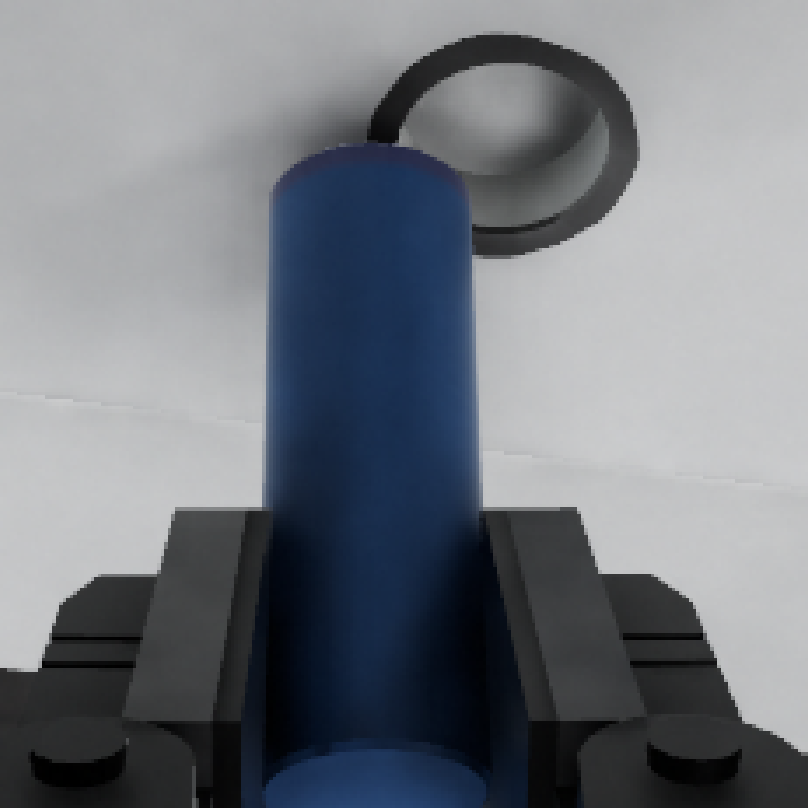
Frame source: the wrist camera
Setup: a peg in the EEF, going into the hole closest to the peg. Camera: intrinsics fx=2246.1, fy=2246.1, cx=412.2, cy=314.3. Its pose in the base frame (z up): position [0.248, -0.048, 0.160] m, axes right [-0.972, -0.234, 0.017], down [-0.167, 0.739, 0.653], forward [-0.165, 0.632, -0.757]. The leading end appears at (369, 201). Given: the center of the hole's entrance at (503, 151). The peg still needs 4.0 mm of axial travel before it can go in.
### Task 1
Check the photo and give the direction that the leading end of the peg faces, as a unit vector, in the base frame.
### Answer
[0.06, -0.25, -0.97]

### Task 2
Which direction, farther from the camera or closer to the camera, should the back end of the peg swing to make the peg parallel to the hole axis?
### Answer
closer

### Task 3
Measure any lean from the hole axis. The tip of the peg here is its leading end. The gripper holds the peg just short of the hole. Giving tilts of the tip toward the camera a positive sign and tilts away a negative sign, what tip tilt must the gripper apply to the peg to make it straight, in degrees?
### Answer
-14.9°

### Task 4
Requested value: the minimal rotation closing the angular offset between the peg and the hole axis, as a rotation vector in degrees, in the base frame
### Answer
[14, 4, 0]

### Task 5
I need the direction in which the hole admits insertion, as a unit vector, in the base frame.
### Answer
[0.00, 0.00, -1.00]

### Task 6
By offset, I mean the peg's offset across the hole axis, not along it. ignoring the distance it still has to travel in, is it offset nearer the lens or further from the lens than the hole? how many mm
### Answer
further from the lens, 1.4 mm
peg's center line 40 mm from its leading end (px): (374, 660)
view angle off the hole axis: 36.7°
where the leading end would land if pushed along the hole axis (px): (369, 170)
